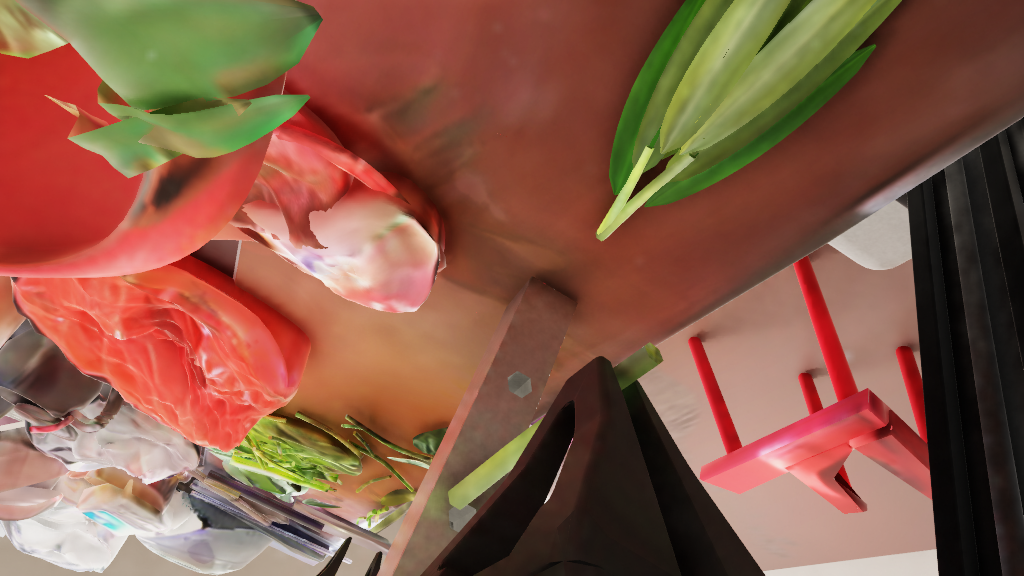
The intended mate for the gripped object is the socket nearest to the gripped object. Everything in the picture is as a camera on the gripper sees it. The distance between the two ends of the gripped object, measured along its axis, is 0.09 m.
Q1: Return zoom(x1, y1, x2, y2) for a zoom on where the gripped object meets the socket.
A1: zoom(370, 446, 500, 576)
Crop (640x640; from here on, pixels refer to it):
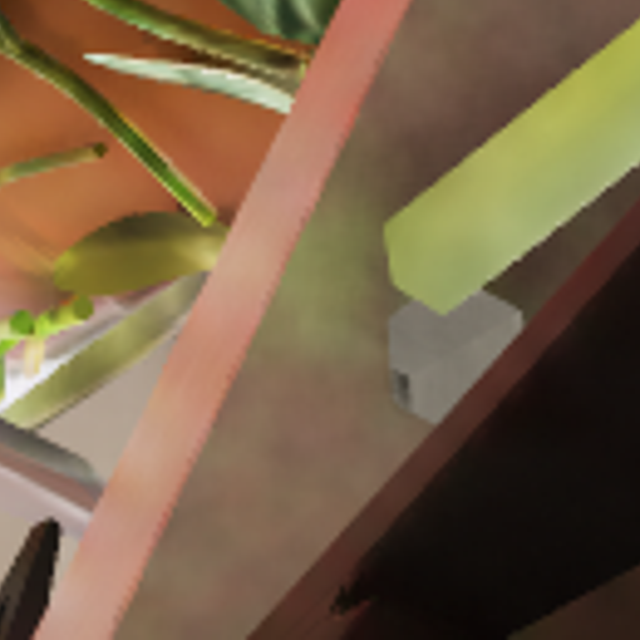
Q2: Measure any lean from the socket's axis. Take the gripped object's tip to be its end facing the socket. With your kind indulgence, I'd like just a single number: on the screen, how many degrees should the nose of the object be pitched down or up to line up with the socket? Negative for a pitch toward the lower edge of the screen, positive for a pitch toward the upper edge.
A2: +12°
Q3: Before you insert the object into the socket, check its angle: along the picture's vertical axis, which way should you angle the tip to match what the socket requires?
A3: Up
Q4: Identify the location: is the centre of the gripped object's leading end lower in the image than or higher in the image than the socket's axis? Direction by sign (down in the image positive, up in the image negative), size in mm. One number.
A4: -5
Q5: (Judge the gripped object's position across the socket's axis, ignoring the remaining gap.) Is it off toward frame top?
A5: Yes
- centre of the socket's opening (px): (458,356)
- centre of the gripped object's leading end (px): (432,256)
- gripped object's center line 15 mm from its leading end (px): (557,163)
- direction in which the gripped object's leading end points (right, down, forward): [-0.58, 0.58, 0.57]
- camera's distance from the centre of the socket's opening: 22.3 cm
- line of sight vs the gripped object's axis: 39°
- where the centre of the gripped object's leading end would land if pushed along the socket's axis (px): (402,276)
